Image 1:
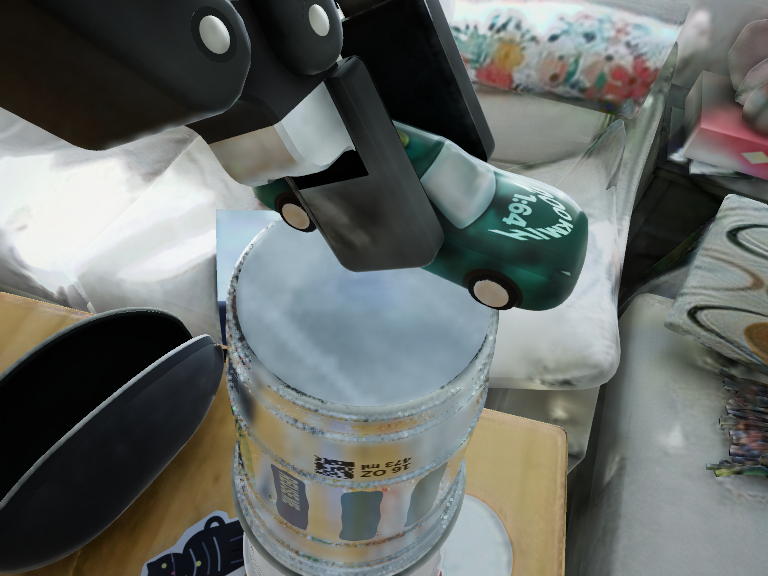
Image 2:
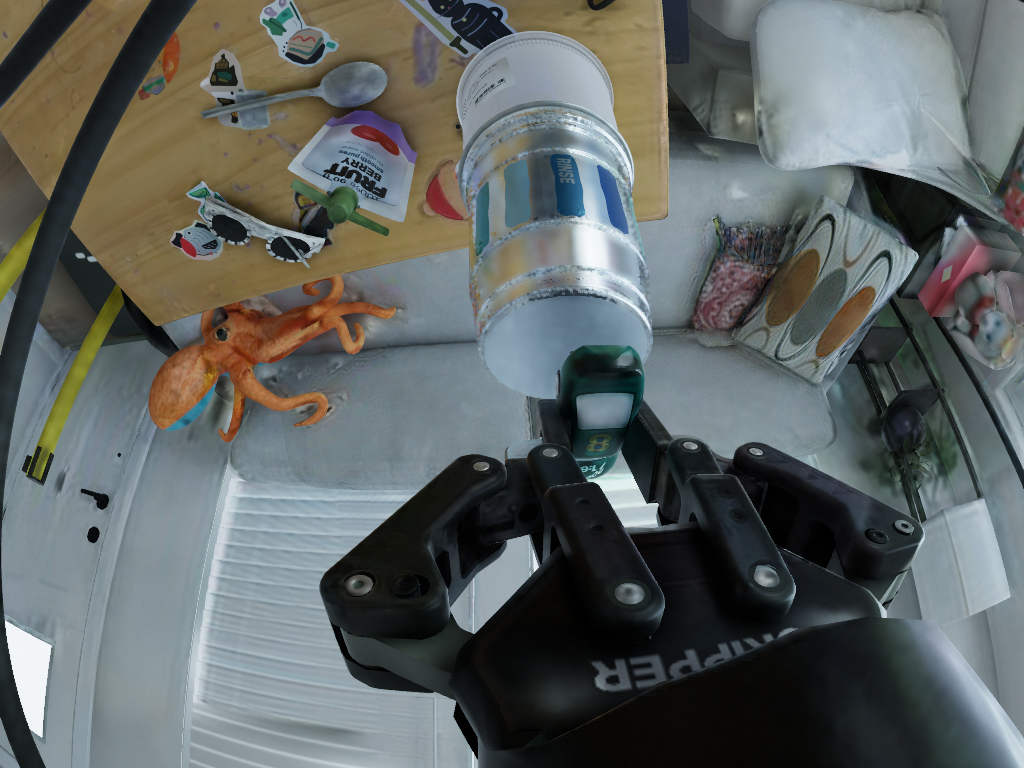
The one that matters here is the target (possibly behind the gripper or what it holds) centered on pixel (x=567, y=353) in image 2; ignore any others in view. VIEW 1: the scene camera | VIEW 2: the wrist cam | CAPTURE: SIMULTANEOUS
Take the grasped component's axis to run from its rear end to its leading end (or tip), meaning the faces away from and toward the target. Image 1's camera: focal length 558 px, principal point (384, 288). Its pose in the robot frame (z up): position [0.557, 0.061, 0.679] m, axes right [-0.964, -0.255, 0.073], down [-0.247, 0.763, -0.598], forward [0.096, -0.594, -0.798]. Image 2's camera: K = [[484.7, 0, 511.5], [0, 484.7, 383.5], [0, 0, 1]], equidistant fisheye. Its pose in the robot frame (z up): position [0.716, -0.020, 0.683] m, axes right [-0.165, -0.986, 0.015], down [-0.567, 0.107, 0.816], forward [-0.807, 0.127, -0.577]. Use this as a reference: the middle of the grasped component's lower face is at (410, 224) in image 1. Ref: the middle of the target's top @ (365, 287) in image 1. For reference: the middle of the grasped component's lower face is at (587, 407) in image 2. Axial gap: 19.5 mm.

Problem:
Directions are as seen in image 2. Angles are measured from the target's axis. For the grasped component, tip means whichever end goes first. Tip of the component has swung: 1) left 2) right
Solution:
1
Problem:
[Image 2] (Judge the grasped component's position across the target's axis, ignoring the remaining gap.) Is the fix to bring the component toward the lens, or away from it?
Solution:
Toward the lens, 7.9 mm.
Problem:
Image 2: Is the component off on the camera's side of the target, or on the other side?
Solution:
the other side
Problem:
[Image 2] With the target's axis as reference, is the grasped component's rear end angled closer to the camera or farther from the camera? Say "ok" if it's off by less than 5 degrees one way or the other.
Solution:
ok
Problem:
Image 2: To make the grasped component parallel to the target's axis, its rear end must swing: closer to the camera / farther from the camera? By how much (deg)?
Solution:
1.0 degrees farther
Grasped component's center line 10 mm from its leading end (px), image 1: (415, 189)
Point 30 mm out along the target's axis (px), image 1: (371, 197)
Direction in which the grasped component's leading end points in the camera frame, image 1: [-0.06, 0.62, 0.78]
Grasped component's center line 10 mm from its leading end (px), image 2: (591, 431)
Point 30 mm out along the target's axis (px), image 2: (574, 423)
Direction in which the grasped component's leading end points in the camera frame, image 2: [-0.04, -0.80, 0.59]
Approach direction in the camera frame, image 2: [-0.01, -0.82, 0.58]
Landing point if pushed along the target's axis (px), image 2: (582, 365)
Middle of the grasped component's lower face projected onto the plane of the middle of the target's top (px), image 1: (401, 279)
